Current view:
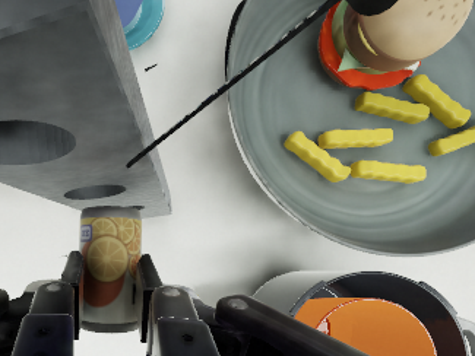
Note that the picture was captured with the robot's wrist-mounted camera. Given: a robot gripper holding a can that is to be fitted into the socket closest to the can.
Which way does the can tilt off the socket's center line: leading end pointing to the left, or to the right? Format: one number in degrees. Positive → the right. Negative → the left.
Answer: 8
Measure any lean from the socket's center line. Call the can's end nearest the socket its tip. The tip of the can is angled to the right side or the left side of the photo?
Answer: It is angled to the right side.
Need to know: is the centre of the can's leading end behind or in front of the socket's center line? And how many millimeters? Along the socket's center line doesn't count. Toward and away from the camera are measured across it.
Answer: Hard to tell from this view: somewhere between 7 mm in front and 6 mm behind. A closer look or another angle would help.
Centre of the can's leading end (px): (110, 210)
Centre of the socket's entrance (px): (95, 192)
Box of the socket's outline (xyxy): [63, 184, 126, 199]
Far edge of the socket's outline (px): (96, 198)
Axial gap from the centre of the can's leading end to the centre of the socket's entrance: 10 mm
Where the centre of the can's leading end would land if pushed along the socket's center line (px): (108, 189)
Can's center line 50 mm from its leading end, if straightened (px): (124, 323)
